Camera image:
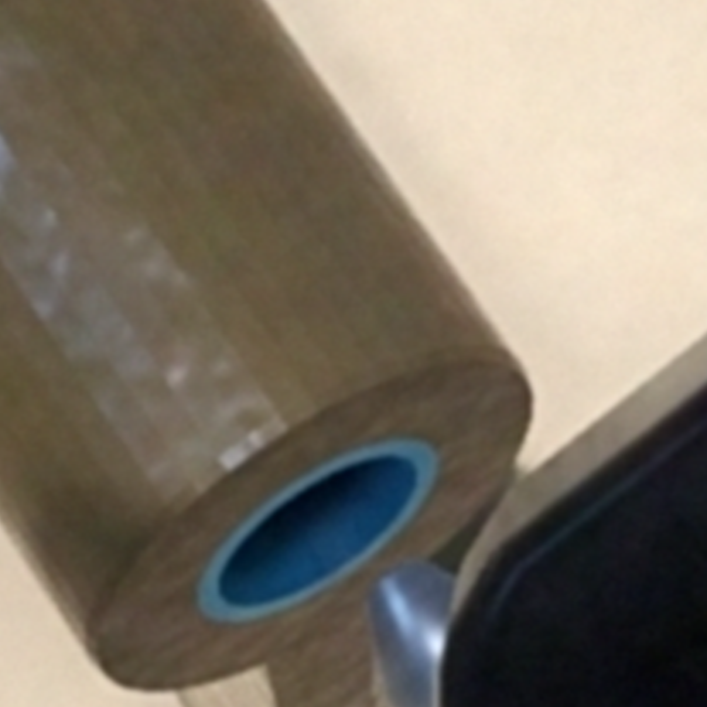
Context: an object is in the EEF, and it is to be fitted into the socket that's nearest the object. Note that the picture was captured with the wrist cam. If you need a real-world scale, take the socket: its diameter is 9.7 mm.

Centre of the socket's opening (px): [318, 532]
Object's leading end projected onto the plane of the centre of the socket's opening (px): [307, 453]
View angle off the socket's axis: 69°
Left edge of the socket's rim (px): [221, 599]
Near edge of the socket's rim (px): [292, 495]
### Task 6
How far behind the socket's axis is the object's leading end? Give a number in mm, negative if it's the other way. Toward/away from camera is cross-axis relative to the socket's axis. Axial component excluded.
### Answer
-7.5
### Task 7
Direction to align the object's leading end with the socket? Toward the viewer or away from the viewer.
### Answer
Away
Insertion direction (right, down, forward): [-0.54, -0.81, 0.20]
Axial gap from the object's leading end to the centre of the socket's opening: 6.2 mm
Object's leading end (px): [392, 576]
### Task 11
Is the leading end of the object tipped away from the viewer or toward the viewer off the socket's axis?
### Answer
Toward
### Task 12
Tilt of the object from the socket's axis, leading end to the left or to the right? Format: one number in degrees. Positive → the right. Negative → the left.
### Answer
-1
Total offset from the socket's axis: 7.7 mm
